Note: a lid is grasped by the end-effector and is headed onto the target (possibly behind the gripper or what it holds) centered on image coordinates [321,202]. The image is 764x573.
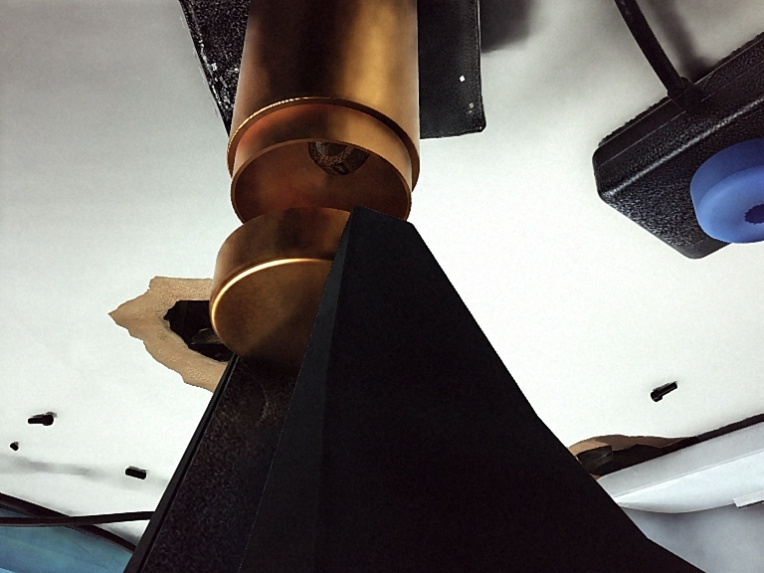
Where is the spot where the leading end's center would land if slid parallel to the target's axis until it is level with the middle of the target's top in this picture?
(319, 227)
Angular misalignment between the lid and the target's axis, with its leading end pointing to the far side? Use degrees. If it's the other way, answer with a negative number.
4
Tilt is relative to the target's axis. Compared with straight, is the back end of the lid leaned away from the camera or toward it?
Toward the camera
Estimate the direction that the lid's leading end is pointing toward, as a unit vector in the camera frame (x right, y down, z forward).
[0.00, -0.78, 0.62]
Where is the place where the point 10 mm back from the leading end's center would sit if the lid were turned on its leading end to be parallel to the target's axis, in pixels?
(312, 325)
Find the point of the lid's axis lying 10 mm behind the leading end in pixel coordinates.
(313, 323)
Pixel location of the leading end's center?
(316, 275)
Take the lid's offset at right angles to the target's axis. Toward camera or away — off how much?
7 mm away from the camera.
